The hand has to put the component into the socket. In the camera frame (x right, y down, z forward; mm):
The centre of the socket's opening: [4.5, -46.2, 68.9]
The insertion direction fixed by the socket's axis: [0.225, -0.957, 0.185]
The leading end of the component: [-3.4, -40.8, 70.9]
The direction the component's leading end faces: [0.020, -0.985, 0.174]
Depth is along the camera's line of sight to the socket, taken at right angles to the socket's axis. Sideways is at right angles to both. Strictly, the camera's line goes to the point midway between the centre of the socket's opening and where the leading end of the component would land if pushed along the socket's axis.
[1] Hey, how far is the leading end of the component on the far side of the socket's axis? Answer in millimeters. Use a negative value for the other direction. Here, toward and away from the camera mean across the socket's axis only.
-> 4.2
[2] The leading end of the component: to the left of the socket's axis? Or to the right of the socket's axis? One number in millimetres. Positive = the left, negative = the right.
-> 5.9
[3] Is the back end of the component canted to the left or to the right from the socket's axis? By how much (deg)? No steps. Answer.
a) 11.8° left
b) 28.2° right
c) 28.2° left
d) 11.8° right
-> d
